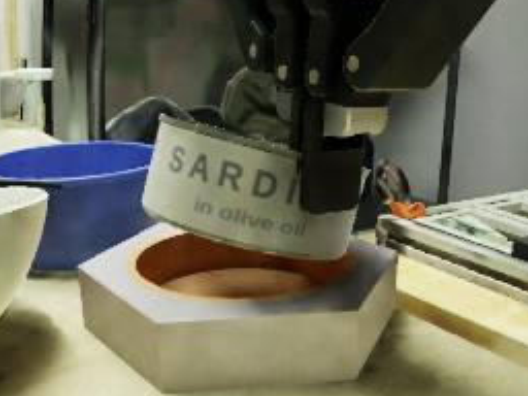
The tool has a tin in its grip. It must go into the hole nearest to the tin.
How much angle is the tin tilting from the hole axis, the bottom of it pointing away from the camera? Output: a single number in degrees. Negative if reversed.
-8
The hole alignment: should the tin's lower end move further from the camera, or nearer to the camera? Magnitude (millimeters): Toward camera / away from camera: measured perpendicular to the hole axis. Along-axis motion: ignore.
Can't tell exactly from this view: somewhere between 7.0 mm nearer and 4.0 mm further. A closer look or another angle would help.
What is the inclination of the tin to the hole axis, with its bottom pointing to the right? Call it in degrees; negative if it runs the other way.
-14
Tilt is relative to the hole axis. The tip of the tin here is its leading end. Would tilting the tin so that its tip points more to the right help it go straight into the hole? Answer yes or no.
yes
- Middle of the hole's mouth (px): (241, 257)
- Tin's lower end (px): (243, 229)
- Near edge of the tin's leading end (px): (247, 249)
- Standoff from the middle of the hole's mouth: 11.0 mm
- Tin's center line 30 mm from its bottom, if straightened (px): (243, 152)
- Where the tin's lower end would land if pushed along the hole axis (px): (243, 257)
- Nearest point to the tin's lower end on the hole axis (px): (240, 230)
